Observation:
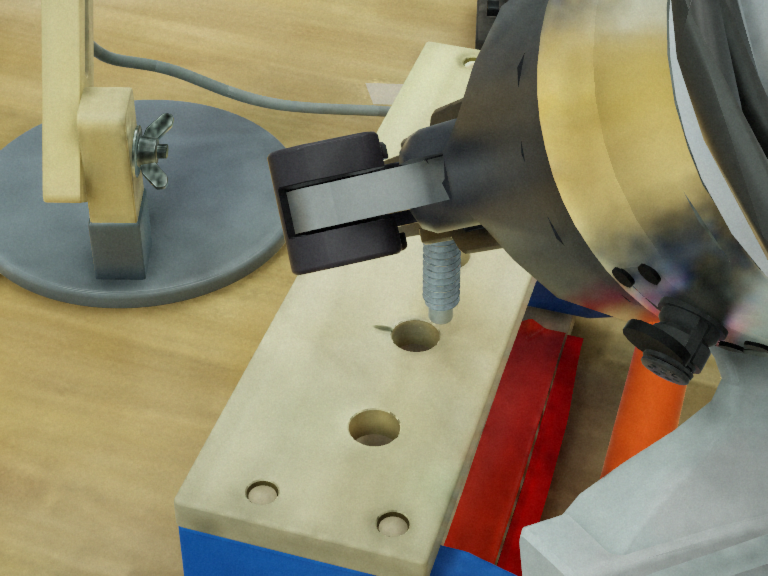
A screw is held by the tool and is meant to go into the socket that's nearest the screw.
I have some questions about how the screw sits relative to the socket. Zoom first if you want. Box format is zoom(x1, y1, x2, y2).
zoom(330, 210, 510, 390)
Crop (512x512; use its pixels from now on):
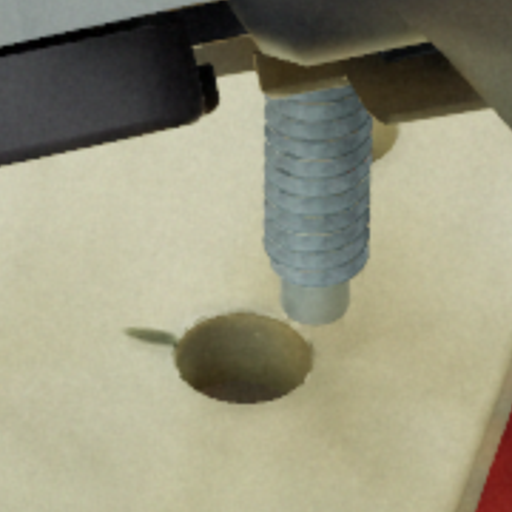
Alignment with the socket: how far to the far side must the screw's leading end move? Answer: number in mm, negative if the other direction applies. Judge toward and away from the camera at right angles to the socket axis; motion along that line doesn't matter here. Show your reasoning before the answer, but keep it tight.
Bottom at (314, 305), socket at (243, 356)
Gap along the axis ≈ 6.1 mm
Pushed straight in, it lands at (312, 349)
Its miss has a component of 9.6 px to the far side
Scale that way ≈ 6.33 px/mm
Offset = 9.6 / 6.33 = 1.5 mm
So: -1.5
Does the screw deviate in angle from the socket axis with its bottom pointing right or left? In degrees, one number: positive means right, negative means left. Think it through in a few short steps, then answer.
Bottom at (314, 305)
20 mm back along its center line: (317, 156)
If it were straight, that would be at (321, 157)
The difference has a component of 4.2 px left
At about 9.86 px/mm, that's 4.2 / 9.86 = 0.4 mm
Its top leans asin(0.4 / 20) = 1° that way, so its bottom points right
So: +1
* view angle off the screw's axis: 49 deg
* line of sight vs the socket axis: 48 deg
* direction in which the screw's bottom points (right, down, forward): [0.01, 0.77, 0.64]
